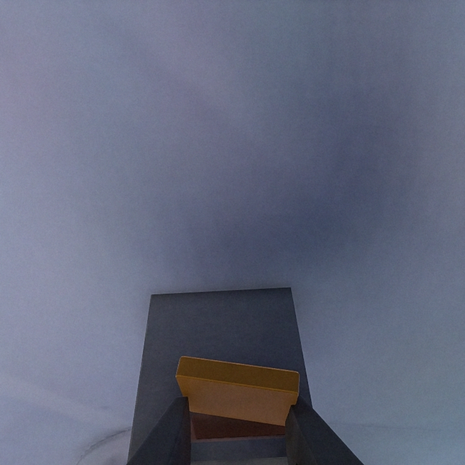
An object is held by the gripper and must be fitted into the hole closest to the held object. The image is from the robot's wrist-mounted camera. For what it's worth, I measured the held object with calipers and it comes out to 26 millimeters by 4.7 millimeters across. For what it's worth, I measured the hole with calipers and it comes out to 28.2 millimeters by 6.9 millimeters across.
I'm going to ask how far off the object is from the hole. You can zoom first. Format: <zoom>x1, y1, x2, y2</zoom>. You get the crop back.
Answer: <zoom>130, 255, 340, 465</zoom>
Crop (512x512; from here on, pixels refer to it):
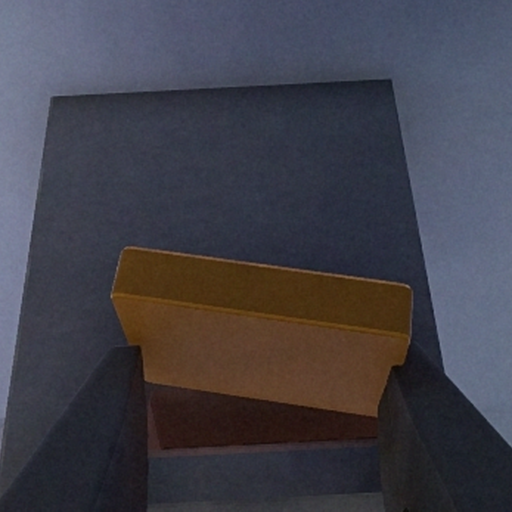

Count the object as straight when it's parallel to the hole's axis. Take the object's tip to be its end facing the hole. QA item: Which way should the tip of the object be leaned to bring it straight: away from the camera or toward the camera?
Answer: The tip should be leaned 11° toward the camera.

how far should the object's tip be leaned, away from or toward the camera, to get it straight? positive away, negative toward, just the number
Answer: -11°

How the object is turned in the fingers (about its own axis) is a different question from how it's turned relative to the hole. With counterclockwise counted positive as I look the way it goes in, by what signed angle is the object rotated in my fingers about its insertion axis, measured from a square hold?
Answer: -10°

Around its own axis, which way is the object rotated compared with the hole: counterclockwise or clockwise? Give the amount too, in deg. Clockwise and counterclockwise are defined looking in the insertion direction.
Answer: 11° clockwise

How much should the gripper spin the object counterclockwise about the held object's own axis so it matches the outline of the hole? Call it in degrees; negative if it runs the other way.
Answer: 11

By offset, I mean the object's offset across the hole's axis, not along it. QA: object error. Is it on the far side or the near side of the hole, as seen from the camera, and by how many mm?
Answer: Near side, 2.4 mm

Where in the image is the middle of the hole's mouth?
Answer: (269, 413)

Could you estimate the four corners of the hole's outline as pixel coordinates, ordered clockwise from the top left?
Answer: (148, 390), (386, 378), (394, 437), (146, 450)

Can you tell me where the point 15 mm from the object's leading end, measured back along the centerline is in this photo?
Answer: (263, 331)

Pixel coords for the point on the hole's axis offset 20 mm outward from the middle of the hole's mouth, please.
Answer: (263, 325)

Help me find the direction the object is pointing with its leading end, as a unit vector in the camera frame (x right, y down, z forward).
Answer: [0.03, 0.62, 0.79]

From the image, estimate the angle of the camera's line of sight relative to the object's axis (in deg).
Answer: 16

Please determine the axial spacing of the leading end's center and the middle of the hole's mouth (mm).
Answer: 13.6

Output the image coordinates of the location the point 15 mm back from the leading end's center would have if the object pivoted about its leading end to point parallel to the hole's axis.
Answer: (262, 303)

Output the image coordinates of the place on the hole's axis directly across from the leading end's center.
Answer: (265, 356)

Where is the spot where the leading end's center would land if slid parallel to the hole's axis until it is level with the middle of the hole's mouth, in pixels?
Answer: (270, 434)
